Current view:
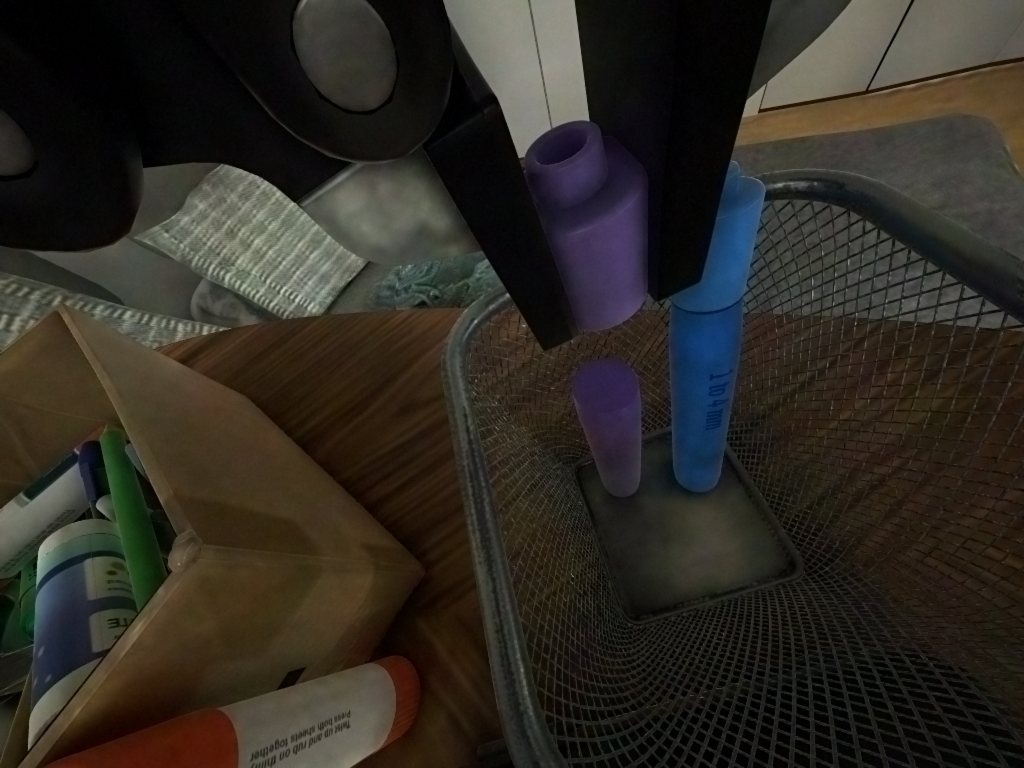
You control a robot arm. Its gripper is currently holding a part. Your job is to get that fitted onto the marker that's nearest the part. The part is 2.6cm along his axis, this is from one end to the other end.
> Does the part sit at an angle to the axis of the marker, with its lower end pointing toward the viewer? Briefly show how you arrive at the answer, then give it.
If it were straight, the part would be seen about 44° from end-on
It's seen about 41° from end-on
Its tail end leans 44 - 41 = 3° toward the viewer, so its lower end points away from the viewer
So: No
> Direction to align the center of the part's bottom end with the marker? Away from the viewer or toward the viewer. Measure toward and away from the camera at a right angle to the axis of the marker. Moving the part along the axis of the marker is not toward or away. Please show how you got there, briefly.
Lower end at (599, 295), marker at (604, 384)
Gap along the axis ≈ 28.2 mm
Pushed straight on, it lands at (607, 376)
Its miss has a component of 7.0 px away from the viewer
Scale that way ≈ 3.57 px/mm
Offset = 7.0 / 3.57 = 2.0 mm
So: Toward
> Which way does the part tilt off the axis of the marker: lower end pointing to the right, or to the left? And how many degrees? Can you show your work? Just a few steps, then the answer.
Lower end at (599, 295)
20 mm back along its center line: (573, 191)
If it were straight, that would be at (586, 182)
The difference has a component of 14.5 px to the left
At about 8.32 px/mm, that's 14.5 / 8.32 = 1.7 mm
Its tail end leans asin(1.7 / 20) = 5° that way, so its lower end points to the right
So: Right, 5°
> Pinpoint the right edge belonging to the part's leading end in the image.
(647, 283)
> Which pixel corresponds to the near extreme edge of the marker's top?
(607, 414)
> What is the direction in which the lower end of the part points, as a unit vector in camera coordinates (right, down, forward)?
[0.37, 0.43, 0.82]
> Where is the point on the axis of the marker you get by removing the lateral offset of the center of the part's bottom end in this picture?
(593, 304)
